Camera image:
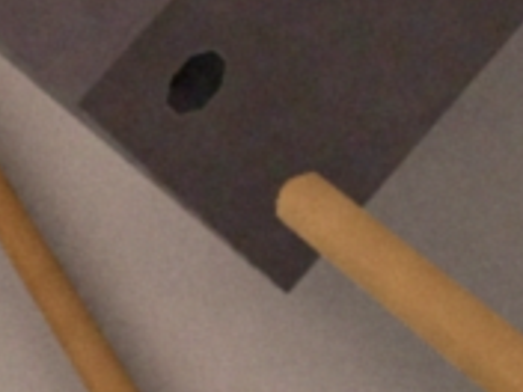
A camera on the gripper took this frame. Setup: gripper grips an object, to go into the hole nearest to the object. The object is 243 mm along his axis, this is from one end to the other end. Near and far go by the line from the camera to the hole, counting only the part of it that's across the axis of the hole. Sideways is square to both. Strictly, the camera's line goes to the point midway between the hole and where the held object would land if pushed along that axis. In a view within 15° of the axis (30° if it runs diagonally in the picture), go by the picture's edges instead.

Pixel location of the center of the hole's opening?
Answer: (196, 82)
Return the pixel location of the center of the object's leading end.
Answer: (291, 190)
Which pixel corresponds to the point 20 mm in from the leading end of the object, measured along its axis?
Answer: (468, 334)
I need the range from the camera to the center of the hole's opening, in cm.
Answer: 17.8 cm
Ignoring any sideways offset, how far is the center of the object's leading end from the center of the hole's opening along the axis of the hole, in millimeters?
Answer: 13.4 mm
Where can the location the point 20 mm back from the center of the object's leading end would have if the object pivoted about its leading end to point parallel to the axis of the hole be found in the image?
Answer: (467, 332)
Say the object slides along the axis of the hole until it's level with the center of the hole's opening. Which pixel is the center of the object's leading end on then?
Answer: (184, 104)
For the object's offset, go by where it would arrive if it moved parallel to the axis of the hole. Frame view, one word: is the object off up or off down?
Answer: down
